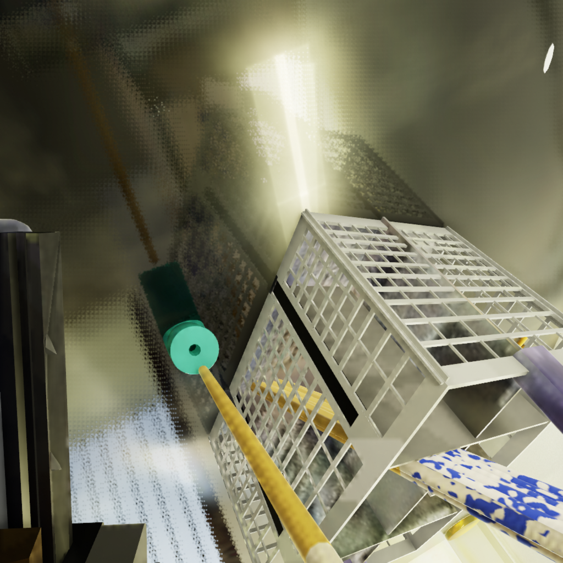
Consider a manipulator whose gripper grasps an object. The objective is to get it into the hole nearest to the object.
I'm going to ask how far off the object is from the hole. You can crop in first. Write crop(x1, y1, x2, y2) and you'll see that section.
crop(150, 310, 250, 410)
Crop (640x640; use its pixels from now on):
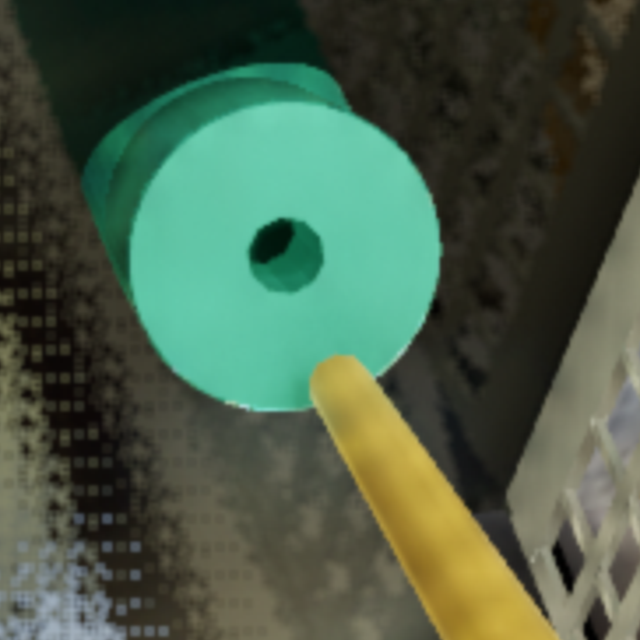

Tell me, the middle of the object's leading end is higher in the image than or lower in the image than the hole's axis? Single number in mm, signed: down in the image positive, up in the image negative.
9.4

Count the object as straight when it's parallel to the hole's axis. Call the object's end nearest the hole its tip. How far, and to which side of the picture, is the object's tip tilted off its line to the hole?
4° to the left

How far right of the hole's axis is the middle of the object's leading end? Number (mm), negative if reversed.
3.6

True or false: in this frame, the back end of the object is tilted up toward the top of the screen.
False

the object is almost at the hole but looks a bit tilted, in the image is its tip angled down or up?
its tip is angled up.
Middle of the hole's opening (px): (286, 255)
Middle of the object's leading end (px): (336, 380)
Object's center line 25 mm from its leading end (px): (400, 481)
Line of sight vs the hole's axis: 9 degrees
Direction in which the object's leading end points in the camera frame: [-0.33, -0.12, 0.94]

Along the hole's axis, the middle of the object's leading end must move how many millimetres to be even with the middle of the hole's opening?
Hard to tell when looking along the axis: roughly 0 to 19 mm. A side view would settle it.
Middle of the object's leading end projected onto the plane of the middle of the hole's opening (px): (331, 373)
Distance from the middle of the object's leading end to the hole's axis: 10.1 mm
